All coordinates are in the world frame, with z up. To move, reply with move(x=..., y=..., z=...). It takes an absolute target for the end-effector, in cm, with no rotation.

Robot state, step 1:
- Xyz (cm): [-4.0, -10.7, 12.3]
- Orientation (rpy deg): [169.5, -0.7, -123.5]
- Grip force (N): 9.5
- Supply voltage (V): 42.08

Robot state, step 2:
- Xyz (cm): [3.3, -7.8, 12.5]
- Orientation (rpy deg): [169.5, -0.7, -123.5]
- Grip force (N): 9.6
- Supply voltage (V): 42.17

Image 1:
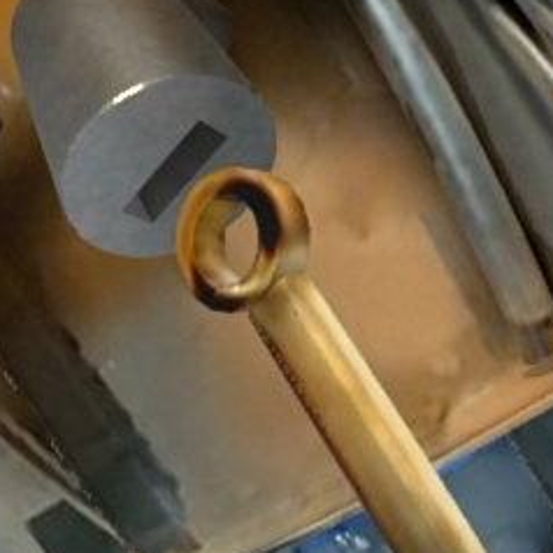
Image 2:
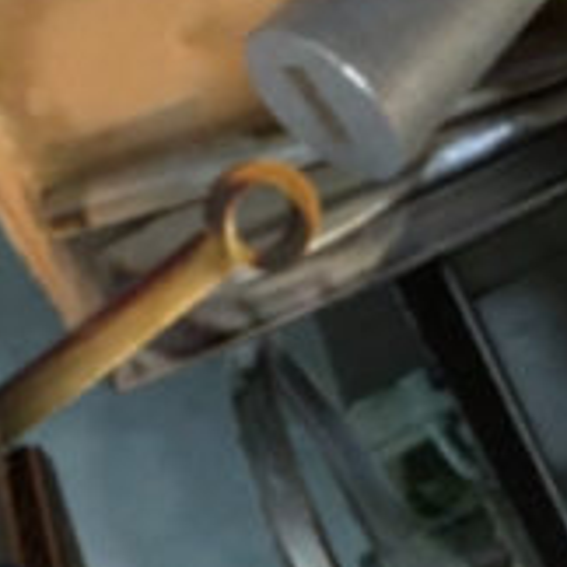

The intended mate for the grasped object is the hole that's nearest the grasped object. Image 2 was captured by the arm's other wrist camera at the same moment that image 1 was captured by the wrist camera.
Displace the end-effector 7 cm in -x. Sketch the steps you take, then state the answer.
Now at [3.3, -7.8, 12.5]
Move by [-7.0, 0.0, 0.0]
x: 3.3 - 7.0 = -3.7
y: -7.8 + 0.0 = -7.8
z: 12.5 + 0.0 = 12.5
Answer: move(x=-3.7, y=-7.8, z=12.5)
